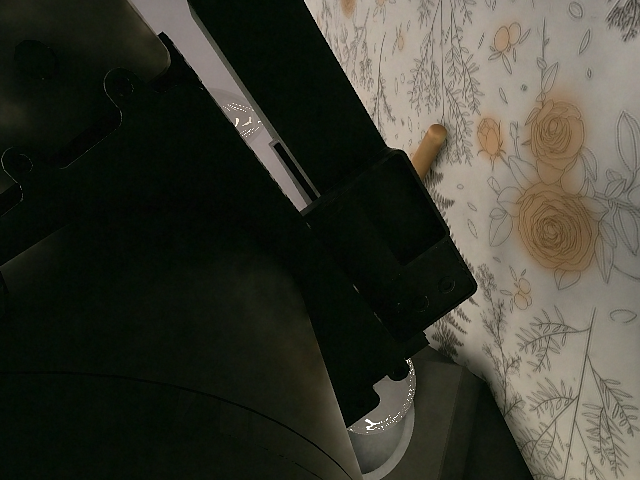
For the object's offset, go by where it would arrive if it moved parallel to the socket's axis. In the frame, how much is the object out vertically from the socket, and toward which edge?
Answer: 23 mm, toward the top edge

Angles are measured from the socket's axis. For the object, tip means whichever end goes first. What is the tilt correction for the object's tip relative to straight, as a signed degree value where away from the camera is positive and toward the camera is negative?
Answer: -17°

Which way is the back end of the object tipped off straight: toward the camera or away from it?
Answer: The back end is tipped toward the camera.

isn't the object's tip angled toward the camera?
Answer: no
